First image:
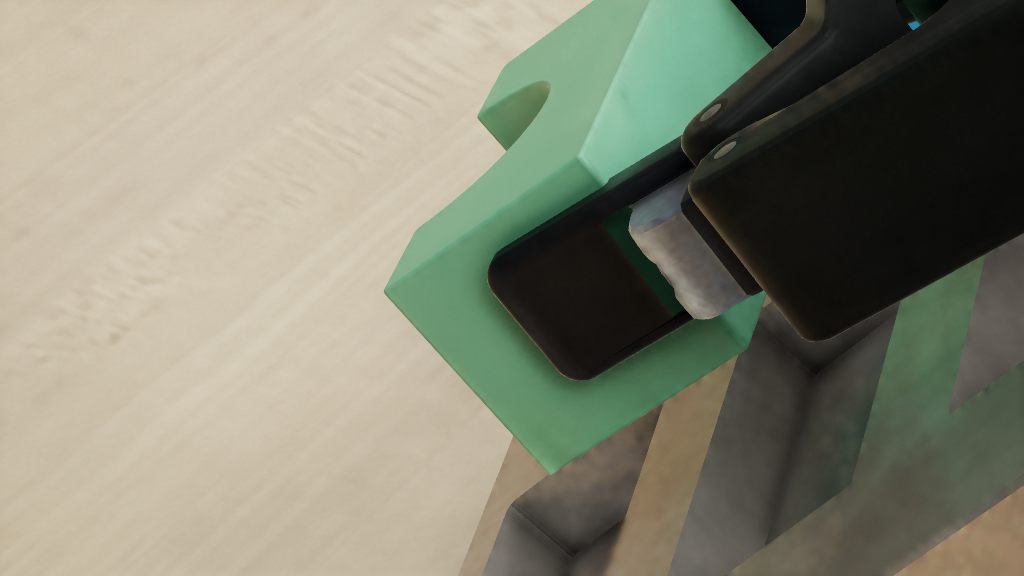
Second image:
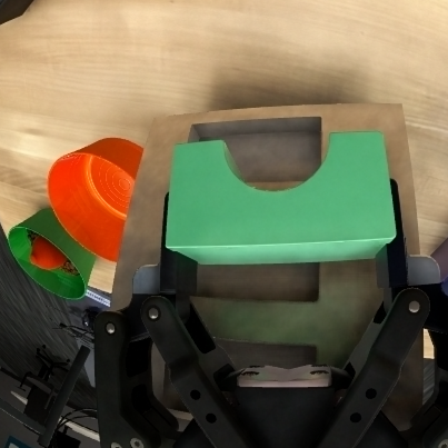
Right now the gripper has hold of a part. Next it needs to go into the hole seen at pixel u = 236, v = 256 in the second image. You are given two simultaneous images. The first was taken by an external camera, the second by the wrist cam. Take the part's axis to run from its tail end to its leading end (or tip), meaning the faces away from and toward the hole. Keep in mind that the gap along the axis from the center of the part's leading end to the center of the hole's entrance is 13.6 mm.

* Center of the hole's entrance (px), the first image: (797, 394)
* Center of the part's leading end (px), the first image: (699, 289)
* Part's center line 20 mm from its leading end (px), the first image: (614, 192)
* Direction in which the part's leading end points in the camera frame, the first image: [0.65, 0.72, 0.24]
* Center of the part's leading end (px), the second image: (285, 218)
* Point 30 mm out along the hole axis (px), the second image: (215, 235)
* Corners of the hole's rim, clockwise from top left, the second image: (171, 215), (320, 215), (318, 302), (158, 293)
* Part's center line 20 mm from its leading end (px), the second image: (280, 203)
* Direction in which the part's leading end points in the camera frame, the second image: [0.08, 0.31, 0.95]
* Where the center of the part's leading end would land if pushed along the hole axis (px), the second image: (290, 229)
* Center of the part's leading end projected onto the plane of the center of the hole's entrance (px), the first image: (763, 346)

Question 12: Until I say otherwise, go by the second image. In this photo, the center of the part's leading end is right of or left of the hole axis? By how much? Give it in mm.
25.0 mm right

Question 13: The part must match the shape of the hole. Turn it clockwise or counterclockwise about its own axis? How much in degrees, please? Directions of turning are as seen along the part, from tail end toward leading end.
4° clockwise

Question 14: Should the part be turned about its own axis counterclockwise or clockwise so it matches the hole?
Clockwise

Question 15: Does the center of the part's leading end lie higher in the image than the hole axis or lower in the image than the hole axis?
Higher

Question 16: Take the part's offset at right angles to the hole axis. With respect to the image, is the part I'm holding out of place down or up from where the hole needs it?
up

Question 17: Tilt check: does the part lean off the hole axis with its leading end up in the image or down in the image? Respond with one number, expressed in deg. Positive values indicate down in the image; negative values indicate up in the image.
-6

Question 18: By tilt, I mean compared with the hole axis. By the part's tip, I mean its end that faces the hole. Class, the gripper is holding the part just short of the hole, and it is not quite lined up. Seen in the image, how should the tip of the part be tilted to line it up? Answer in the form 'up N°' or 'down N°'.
down 6°

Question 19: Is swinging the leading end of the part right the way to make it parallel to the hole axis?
Yes

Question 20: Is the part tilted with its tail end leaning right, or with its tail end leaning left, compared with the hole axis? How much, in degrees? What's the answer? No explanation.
3° right
